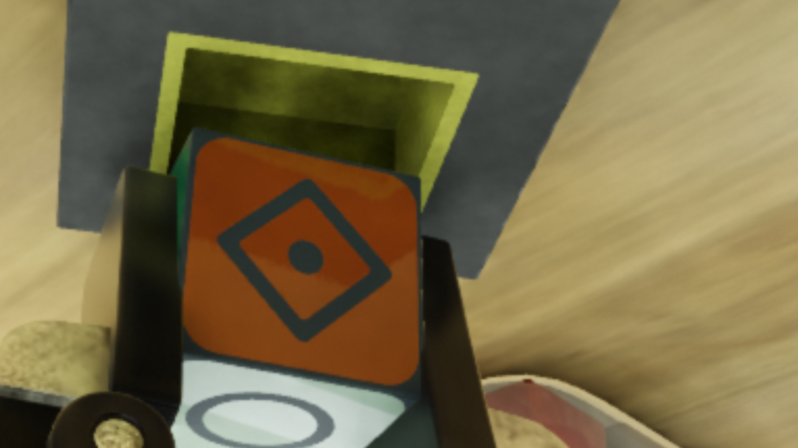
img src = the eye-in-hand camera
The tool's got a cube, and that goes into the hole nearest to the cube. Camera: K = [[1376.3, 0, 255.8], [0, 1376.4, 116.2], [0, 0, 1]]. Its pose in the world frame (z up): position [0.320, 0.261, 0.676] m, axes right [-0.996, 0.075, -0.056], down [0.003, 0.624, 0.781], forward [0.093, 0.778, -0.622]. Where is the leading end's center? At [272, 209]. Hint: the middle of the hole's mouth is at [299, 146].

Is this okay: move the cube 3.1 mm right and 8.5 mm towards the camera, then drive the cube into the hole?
No. Swing the cube's back end 3° towards the camera, pivoting on its leading end. Roll it 10° counterclockwise, as seen from its back end. Then make that move, and guide it straight in.
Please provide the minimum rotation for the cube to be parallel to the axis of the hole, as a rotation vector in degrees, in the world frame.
[3, 0, 0]
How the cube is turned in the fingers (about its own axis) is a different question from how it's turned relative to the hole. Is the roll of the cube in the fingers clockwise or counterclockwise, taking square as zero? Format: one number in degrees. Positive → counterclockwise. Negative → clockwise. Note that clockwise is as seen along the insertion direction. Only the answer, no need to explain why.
1
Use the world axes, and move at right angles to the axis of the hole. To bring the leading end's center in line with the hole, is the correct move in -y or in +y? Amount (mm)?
8.2 mm -y
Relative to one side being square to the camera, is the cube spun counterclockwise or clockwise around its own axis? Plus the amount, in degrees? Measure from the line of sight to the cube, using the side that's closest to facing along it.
17° clockwise
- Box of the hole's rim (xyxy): [162, 47, 455, 231]
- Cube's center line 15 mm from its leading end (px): [266, 313]
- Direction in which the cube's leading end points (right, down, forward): [0.05, -0.82, 0.57]
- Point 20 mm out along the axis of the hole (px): [293, 282]
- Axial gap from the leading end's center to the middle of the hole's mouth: 3.9 mm
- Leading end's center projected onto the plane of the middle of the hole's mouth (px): [273, 184]
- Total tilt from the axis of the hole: 3°
